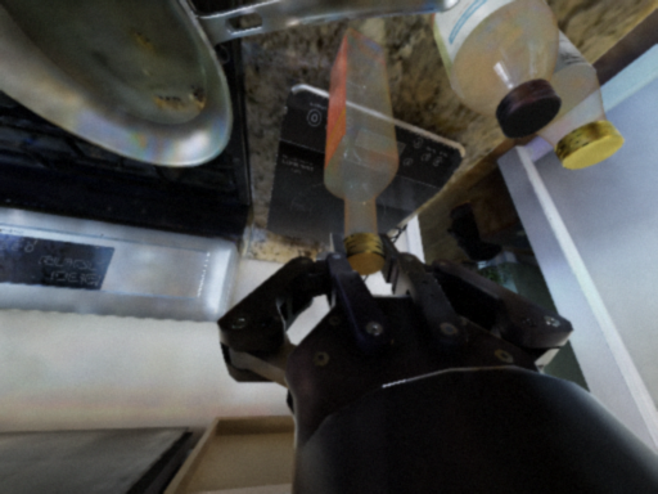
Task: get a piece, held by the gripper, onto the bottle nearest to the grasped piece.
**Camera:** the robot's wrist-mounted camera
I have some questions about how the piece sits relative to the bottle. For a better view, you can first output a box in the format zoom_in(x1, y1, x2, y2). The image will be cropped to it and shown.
zoom_in(300, 190, 430, 320)
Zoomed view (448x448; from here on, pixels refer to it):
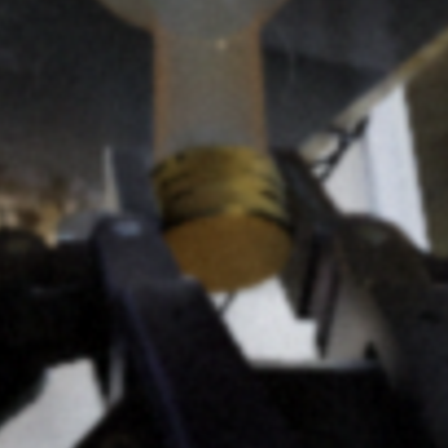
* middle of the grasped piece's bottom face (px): (209, 192)
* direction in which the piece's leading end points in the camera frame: [-0.03, -0.78, 0.62]
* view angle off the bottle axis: 62°
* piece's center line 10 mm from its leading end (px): (215, 231)
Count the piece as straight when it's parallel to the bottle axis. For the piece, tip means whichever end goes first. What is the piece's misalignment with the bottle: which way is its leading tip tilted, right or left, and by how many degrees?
Left, 6 degrees
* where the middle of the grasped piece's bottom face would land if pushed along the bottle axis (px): (208, 165)
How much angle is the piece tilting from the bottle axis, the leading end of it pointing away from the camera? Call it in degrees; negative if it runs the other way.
12
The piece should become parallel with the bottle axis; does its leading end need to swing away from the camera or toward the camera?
toward
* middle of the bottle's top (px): (210, 169)
